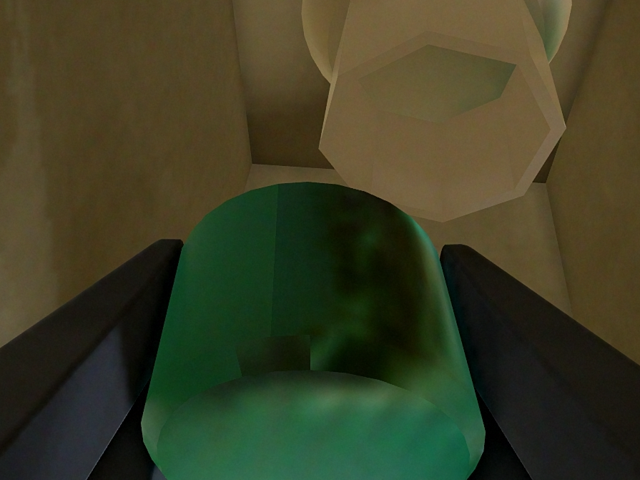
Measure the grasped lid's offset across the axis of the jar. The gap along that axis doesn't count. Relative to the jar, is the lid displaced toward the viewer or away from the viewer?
Away from the viewer
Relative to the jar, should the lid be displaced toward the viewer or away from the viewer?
Toward the viewer
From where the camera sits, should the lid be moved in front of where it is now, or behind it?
in front
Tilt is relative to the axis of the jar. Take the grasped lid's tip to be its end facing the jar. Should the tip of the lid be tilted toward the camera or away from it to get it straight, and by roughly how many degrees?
Toward the camera, 8.5°
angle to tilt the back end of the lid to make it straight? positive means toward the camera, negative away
-8.5°
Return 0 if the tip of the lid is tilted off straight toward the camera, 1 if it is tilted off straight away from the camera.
1
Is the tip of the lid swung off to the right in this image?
No.
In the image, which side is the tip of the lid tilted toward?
Left
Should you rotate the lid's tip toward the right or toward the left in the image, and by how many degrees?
Toward the right, 7.0°
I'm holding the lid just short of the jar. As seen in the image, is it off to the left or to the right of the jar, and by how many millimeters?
To the left, 13.1 mm
